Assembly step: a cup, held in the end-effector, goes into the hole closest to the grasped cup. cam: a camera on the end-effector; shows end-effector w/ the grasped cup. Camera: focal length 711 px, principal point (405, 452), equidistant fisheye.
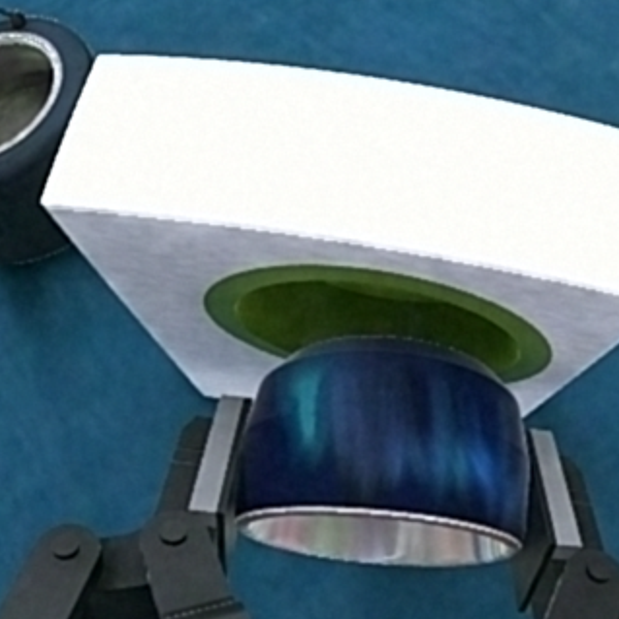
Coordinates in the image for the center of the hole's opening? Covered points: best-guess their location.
(376, 338)

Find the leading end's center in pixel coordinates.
(391, 382)

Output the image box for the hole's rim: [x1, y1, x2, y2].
[234, 280, 520, 379]

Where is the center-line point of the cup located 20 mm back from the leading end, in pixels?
(383, 467)

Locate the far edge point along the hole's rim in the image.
(371, 374)

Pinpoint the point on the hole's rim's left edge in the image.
(235, 317)

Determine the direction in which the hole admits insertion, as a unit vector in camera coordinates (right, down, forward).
[0.15, -0.98, 0.15]

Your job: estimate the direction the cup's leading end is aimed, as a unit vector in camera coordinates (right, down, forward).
[0.08, -0.95, 0.29]

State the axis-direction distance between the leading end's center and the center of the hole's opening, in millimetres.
9 mm

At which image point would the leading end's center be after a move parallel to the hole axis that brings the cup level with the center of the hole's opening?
(397, 345)

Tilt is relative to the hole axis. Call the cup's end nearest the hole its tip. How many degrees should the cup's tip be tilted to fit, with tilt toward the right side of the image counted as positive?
4°

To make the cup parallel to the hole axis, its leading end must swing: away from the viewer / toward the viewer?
toward

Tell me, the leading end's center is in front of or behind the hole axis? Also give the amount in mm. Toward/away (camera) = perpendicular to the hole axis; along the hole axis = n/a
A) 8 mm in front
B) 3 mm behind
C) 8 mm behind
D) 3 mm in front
B

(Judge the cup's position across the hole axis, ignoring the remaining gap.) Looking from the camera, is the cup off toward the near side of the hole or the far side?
Far side

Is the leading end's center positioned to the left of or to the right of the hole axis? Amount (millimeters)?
right, 5 mm

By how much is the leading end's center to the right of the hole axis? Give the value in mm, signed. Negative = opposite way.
5
